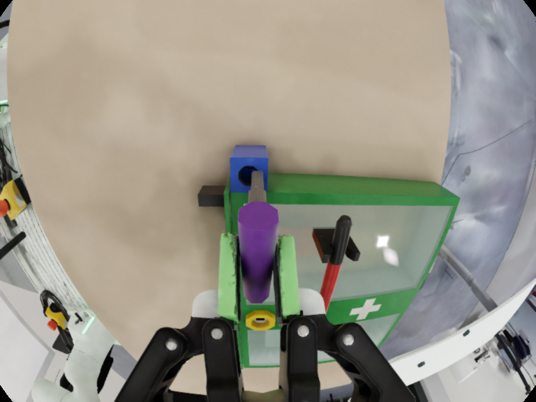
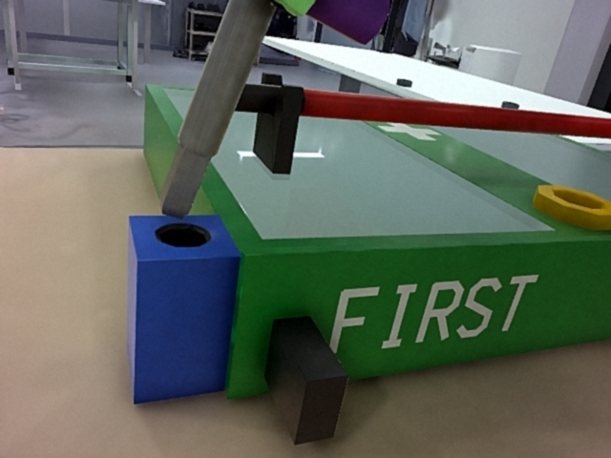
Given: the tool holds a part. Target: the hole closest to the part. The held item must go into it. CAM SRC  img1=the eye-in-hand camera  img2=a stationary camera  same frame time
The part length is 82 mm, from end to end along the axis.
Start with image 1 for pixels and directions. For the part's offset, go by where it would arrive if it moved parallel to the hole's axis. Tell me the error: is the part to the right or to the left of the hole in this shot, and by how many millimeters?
To the right, 6.1 millimeters
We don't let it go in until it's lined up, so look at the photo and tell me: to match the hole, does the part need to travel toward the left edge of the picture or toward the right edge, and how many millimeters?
Toward the left edge, 6.1 mm
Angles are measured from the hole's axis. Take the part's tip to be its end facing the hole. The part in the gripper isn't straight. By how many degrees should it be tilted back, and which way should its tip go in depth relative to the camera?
17°, tip away from the camera
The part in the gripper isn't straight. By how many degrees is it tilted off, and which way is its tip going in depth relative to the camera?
17°, tip toward the camera
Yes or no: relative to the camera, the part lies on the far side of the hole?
No
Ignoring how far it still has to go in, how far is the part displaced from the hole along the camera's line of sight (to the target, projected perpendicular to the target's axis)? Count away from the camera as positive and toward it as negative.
-3.1 mm
